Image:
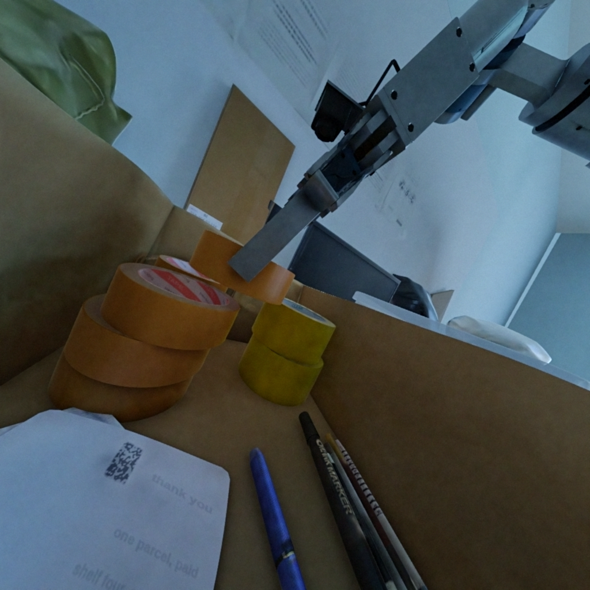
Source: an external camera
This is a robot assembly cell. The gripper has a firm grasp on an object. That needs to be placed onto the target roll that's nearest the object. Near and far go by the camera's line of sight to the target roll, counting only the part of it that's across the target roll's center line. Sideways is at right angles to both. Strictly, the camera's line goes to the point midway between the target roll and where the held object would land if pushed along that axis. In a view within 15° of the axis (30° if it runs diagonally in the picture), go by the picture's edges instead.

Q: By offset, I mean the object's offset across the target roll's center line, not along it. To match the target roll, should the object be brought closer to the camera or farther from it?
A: Closer
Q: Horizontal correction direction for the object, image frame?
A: left
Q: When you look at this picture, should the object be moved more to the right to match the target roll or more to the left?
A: left
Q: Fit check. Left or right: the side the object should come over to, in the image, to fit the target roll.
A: Left
